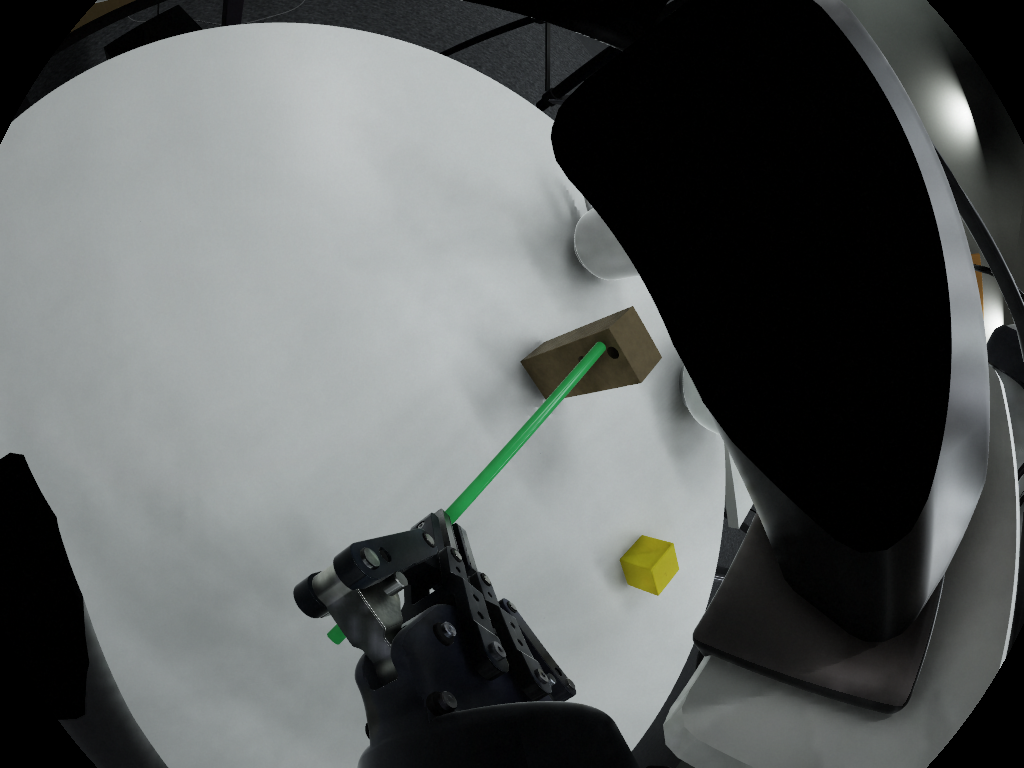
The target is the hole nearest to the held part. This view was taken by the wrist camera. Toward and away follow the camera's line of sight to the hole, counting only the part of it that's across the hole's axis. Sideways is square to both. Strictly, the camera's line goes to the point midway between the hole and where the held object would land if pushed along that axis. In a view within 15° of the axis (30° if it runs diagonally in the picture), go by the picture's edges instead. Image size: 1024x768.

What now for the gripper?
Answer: Swing the held part's rear end 4 deg toward the top of the picture and 3 deg nearer to the camera, pivoting on its leading end. Shift the held part 0.91 cm toward the bottom of the picture. Then slide it straight in.
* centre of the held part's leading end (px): [601, 346]
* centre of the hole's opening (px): [613, 352]
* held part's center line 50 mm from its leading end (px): [560, 393]
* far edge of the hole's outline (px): [609, 356]
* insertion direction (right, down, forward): [0.67, -0.57, 0.48]
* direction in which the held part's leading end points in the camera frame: [0.63, -0.64, 0.44]
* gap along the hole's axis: 0.34 cm
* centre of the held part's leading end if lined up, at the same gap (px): [610, 355]
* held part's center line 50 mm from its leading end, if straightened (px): [557, 387]
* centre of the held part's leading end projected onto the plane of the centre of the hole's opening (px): [603, 343]
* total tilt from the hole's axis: 5 deg
